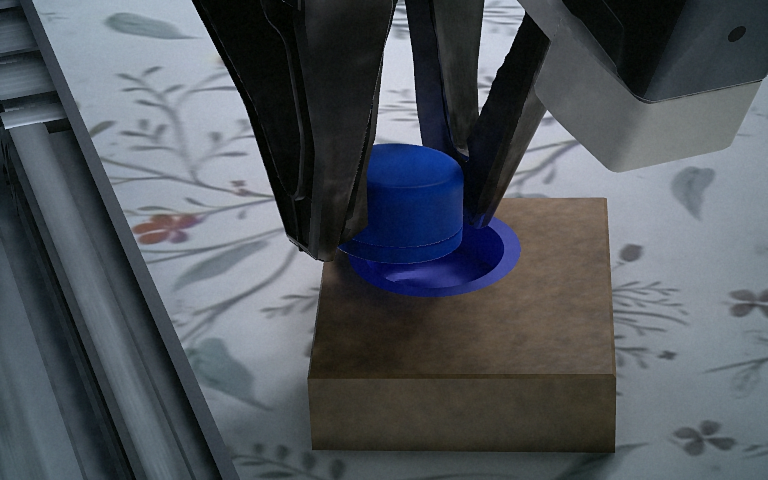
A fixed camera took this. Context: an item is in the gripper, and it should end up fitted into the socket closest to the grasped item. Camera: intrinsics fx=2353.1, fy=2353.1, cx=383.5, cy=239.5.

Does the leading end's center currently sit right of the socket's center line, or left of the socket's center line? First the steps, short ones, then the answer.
Leading end at (395, 236), socket at (434, 249)
Gap along the axis ≈ 5.1 mm
Pushed straight in, it lands at (396, 255)
Its miss has a component of 38.1 px left
Scale that way ≈ 4.38 px/mm
Offset = 38.1 / 4.38 = 8.7 mm
So: Left
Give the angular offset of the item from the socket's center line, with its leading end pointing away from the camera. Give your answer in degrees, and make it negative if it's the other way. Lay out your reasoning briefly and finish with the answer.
If it were straight, the item would be seen about 58° from end-on
It's seen about 66° from end-on
Its tail end leans 66 - 58 = 8° away from the camera, so its leading end points towards the camera
So: -8
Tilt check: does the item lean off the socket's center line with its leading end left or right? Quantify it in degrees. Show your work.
Leading end at (395, 236)
10 mm back along its center line: (396, 195)
If it were straight, that would be at (393, 198)
The difference has a component of 3.1 px right
At about 4.45 px/mm, that's 3.1 / 4.45 = 0.7 mm
Its tail end leans asin(0.7 / 10) = 4° that way, so its leading end points left
So: Left, 4°
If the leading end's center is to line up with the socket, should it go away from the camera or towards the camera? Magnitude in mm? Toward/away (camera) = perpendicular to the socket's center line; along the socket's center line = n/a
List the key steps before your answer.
Leading end at (395, 236), socket at (434, 249)
Gap along the axis ≈ 5.1 mm
Pushed straight in, it lands at (396, 255)
Its miss has a component of 3.8 px towards the camera
Scale that way ≈ 2.33 px/mm
Offset = 3.8 / 2.33 = 1.6 mm
So: Away, 1.6 mm
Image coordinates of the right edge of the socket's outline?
(504, 247)
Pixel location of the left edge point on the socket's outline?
(364, 252)
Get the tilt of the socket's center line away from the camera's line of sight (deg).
58°
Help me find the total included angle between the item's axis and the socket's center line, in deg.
8°
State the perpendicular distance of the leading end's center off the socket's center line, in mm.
8.9 mm
